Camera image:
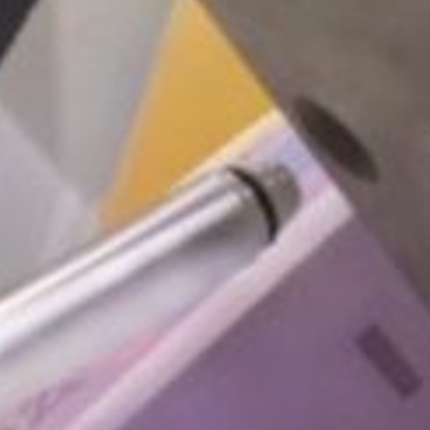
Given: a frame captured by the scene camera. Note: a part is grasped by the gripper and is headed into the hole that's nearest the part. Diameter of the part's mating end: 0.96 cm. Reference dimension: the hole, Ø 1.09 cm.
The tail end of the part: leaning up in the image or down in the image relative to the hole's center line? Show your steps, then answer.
Leading end at (288, 182)
20 mm back along its center line: (115, 285)
If it were straight, that would be at (132, 324)
The difference has a component of 38.9 px up in the image
At about 10.71 px/mm, that's 38.9 / 10.71 = 3.6 mm
Its tail end leans asin(3.6 / 20) = 10° that way, so its leading end points down in the image
=> Up
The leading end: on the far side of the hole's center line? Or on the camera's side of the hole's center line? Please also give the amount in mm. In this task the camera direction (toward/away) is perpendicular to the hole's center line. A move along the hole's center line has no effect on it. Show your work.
Leading end at (288, 182), hole at (335, 140)
Gap along the axis ≈ 5.3 mm
Pushed straight in, it lands at (330, 144)
Its miss has a component of 6.2 px away from the camera
Scale that way ≈ 2.91 px/mm
Offset = 6.2 / 2.91 = 2.1 mm
=> 2.1 mm to the far side
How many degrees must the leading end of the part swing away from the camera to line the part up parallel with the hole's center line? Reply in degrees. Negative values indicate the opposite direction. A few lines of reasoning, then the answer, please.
If it were straight, the part would be seen about 78° from end-on
It's seen about 61° from end-on
Its tail end leans 78 - 61 = 17° towards the camera, so its leading end points away from the camera
=> -17
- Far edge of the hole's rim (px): (323, 150)
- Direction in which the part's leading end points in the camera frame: [0.85, -0.49, 0.21]
